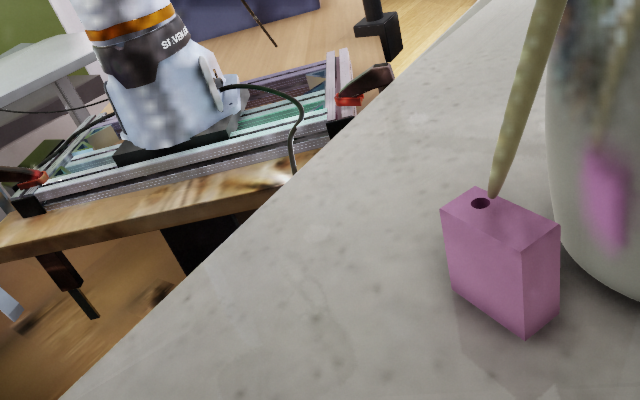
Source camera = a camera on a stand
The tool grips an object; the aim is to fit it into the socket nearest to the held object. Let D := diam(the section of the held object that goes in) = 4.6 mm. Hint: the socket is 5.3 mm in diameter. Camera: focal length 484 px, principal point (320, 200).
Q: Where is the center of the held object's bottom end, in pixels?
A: (491, 197)
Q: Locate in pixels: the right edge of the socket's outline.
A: (490, 202)
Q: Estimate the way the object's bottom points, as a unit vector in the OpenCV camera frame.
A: [0.04, 0.69, 0.72]
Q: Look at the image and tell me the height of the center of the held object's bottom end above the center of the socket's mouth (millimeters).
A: 2 mm
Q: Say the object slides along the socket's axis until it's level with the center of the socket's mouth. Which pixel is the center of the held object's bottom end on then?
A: (491, 202)
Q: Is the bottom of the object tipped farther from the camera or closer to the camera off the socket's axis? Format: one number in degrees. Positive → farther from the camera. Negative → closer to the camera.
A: 9
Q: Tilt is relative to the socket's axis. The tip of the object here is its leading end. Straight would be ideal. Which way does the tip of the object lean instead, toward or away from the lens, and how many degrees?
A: Away from the lens, 9°
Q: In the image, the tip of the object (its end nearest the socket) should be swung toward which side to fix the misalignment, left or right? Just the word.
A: right
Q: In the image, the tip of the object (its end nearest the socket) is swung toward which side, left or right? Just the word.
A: left
